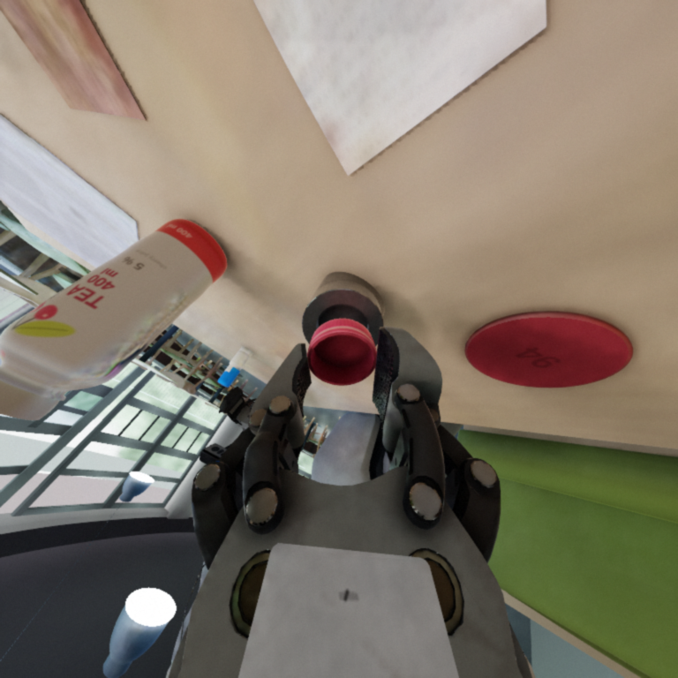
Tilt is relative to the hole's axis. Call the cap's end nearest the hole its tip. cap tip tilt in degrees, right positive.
-4

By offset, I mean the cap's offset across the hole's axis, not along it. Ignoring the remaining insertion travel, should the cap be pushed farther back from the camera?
Yes.
